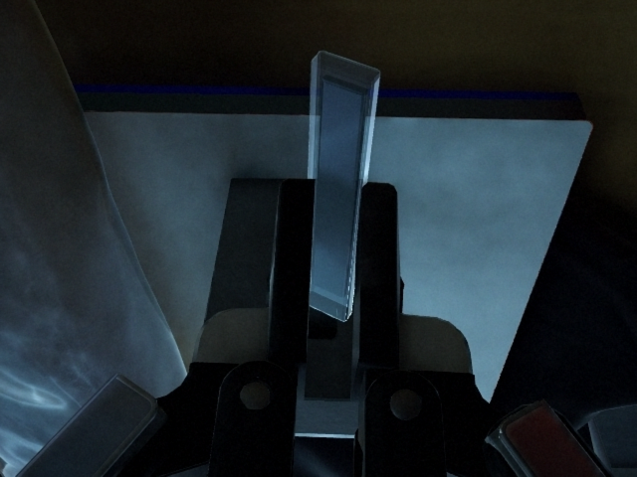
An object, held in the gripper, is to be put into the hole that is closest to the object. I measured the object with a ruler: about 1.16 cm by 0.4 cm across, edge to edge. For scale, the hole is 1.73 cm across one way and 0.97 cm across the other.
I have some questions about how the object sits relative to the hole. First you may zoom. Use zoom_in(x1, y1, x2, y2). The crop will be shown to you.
zoom_in(210, 170, 440, 400)
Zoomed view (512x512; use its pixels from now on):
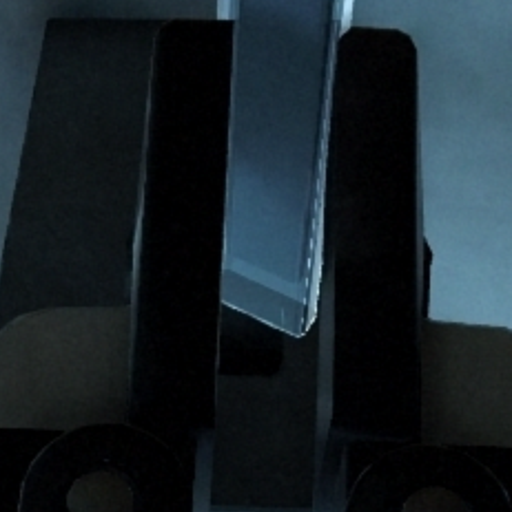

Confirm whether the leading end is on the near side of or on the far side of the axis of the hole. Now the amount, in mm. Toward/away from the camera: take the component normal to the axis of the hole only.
near side, 1.0 mm

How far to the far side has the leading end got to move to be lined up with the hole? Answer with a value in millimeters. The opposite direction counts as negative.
+1.0

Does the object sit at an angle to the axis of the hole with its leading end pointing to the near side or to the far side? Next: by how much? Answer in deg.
near side, 1°

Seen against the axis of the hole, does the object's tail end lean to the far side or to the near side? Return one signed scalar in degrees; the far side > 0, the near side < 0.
+1
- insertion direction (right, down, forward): [0.05, 0.63, 0.77]
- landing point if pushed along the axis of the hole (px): (263, 338)

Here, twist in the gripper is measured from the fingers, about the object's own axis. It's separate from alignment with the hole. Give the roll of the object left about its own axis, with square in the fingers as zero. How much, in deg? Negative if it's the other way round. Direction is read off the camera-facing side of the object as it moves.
+26
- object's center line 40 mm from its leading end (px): (281, 43)
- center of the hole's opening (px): (205, 337)
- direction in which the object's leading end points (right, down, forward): [-0.03, 0.65, 0.76]

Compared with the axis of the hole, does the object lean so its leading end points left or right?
left

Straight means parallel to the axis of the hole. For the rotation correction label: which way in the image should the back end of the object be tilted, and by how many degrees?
Left, 5°
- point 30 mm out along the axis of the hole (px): (183, 167)
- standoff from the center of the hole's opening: 6.3 mm

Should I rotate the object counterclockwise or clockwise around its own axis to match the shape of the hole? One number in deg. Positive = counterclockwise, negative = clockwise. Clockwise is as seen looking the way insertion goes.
+25
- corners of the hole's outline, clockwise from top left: (132, 299), (284, 302), (281, 376), (123, 372)
